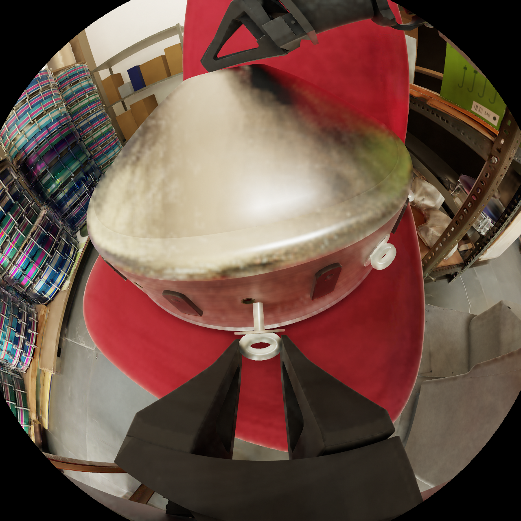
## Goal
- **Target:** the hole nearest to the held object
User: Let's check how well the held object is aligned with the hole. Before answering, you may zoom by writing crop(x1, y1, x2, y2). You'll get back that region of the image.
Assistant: crop(220, 280, 320, 380)
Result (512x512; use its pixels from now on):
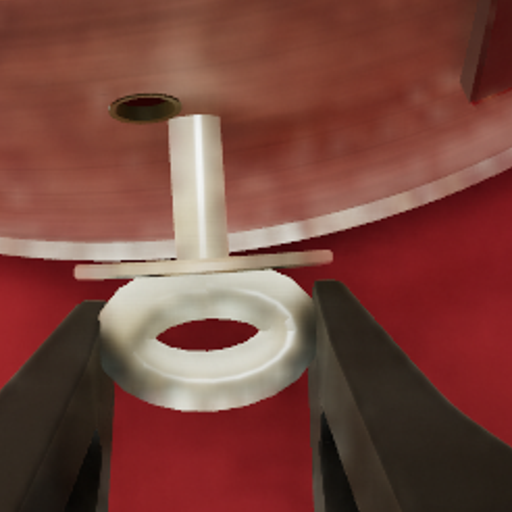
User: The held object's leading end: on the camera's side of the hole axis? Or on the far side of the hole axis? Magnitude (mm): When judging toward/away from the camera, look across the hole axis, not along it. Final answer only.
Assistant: far side, 0.6 mm
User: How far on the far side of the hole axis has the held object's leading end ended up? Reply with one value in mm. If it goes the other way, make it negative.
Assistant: +0.6
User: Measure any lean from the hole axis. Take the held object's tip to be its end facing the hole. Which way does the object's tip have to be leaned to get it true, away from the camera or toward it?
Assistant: Away
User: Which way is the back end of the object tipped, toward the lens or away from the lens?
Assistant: Away from the lens
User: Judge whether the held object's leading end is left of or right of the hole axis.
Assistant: right
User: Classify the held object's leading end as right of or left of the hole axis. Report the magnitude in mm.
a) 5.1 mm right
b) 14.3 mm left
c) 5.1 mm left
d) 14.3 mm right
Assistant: a
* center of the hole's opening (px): (145, 110)
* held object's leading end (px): (193, 119)
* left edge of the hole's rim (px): (116, 112)
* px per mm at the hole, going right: 9.3
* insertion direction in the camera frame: [-0.09, -0.82, 0.56]
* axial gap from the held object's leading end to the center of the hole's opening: 1.1 mm
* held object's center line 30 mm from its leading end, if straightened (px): (219, 395)
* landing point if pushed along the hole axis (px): (193, 109)
